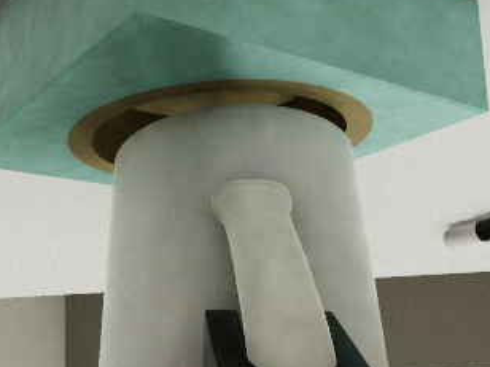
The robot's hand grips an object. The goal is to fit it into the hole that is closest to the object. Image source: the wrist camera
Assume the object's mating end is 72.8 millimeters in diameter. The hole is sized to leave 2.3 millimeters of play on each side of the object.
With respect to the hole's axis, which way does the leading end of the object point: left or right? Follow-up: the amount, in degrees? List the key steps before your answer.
Leading end at (231, 161)
30 mm back along its center line: (235, 256)
If it were straight, that would be at (236, 260)
The difference has a component of 0.9 px left
At about 3.47 px/mm, that's 0.9 / 3.47 = 0.3 mm
Its tail end leans asin(0.3 / 30) = 1° that way, so its leading end points right
Answer: 1 degree right

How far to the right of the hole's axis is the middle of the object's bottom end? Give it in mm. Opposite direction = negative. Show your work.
Leading end at (231, 161), hole at (216, 140)
Gap along the axis ≈ 8.8 mm
Pushed straight in, it lands at (229, 133)
Its miss has a component of 13.4 px right
Scale that way ≈ 3.31 px/mm
Offset = 13.4 / 3.31 = 4.0 mm
Answer: 4.0

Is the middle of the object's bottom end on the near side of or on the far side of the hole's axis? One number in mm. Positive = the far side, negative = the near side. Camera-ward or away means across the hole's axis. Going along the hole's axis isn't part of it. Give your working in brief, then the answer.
Leading end at (231, 161), hole at (216, 140)
Gap along the axis ≈ 8.8 mm
Pushed straight in, it lands at (229, 133)
Its miss has a component of 6.2 px to the near side
Scale that way ≈ 1.09 px/mm
Offset = 6.2 / 1.09 = 5.7 mm
Answer: -5.7

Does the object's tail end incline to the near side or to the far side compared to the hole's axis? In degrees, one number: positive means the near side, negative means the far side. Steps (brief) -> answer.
If it were straight, the object would be seen about 73° from end-on
It's seen about 65° from end-on
Its tail end leans 73 - 65 = 8° to the near side, so its leading end points to the far side
Answer: 8
